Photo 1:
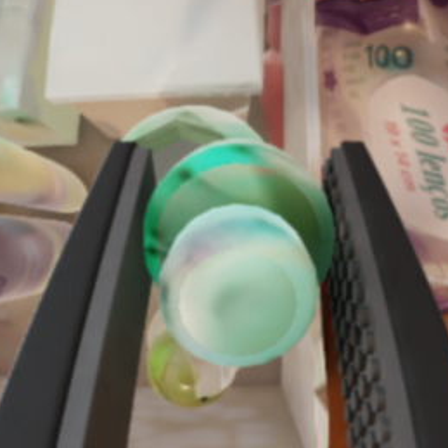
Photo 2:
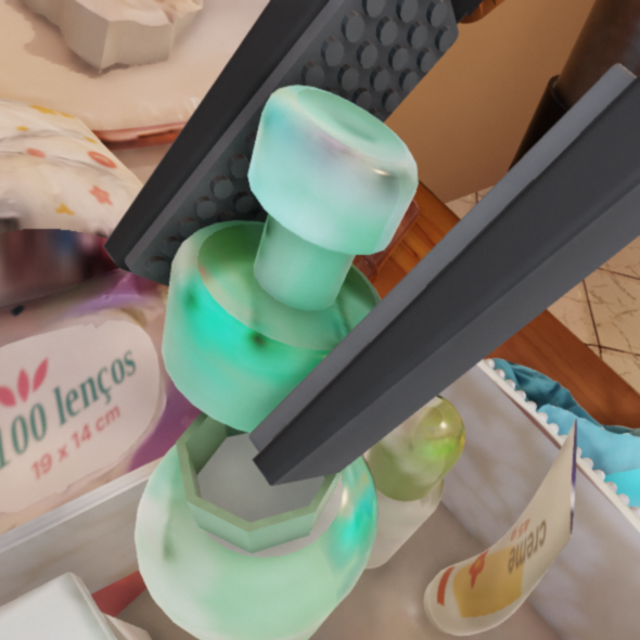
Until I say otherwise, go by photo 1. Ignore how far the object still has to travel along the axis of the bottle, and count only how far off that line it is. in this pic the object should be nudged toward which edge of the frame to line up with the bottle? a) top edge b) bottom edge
a
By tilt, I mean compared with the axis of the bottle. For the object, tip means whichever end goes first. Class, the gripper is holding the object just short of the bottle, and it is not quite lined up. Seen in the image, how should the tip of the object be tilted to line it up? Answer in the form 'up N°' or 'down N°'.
down 15°
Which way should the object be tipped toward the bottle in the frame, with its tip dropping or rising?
dropping
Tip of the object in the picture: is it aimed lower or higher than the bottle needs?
higher
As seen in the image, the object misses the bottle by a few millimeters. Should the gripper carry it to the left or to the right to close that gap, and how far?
To the left, 12.6 mm
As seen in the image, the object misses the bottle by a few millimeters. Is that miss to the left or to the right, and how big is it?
To the right, 12.6 mm
